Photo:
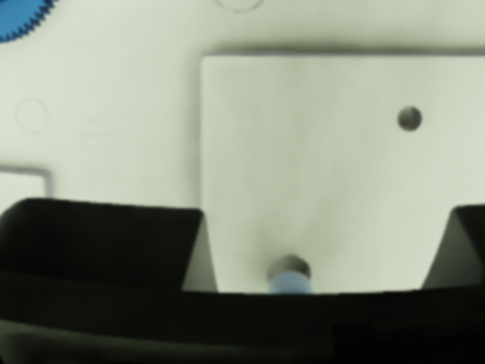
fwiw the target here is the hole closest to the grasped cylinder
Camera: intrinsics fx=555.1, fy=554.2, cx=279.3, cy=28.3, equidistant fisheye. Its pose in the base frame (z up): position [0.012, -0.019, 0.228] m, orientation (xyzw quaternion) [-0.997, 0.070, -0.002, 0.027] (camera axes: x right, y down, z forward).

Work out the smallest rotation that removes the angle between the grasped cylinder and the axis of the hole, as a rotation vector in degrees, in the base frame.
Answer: [8, -1, 0]

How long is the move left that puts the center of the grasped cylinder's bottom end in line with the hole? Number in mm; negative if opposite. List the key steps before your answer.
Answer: Leading end at [289, 292], hole at [288, 274]
Gap along the axis ≈ 16.6 mm
Pushed straight in, it lands at [289, 274]
Its miss has a component of 0.8 px right
Scale that way ≈ 2.7 px/mm
Offset = 0.8 / 2.7 = 0.3 mm
Answer: +0.3

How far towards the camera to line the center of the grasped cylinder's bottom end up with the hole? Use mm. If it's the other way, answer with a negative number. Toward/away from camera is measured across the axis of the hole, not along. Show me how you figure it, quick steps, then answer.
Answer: Leading end at [289, 292], hole at [288, 274]
Gap along the axis ≈ 16.6 mm
Pushed straight in, it lands at [289, 274]
Its miss has a component of 0.5 px closer to the camera
Scale that way ≈ 2.41 px/mm
Offset = 0.5 / 2.41 = 0.2 mm
Answer: -0.2

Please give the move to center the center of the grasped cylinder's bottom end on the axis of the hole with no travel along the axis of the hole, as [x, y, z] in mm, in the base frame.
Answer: [-0.3, -0.2, 0.0]

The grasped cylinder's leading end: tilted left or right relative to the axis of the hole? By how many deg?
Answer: 1° left
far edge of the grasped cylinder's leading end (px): [290, 313]
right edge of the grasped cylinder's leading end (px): [313, 290]
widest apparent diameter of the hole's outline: 45 px
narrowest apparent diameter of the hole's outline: 40 px
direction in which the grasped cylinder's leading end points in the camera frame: [0.00, 0.19, 0.98]
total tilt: 8°
